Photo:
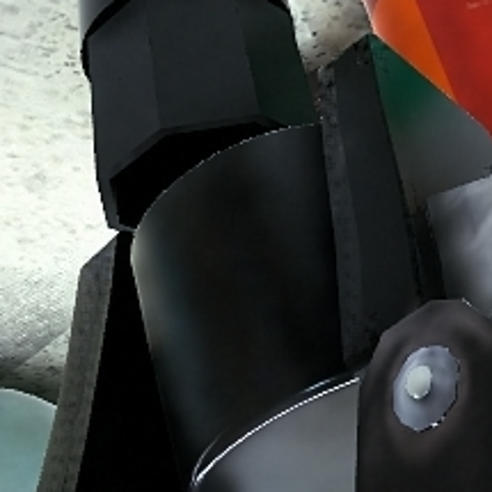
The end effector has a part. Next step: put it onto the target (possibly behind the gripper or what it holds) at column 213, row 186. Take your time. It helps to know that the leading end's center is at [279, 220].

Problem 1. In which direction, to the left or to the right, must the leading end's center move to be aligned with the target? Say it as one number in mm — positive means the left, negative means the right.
+6.8

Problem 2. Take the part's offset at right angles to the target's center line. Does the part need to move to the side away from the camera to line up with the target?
Yes

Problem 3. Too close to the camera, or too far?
Too close.

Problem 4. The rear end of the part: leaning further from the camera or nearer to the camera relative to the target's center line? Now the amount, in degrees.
nearer, 2 deg

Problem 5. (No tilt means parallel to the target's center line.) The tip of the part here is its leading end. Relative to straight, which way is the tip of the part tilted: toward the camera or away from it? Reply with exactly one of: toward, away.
away

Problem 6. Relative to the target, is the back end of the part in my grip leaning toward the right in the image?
Yes

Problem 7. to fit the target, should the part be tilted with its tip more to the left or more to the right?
right

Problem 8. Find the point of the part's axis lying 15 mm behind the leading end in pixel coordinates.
[319, 345]

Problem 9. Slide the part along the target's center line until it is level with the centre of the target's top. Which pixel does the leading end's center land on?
[265, 156]
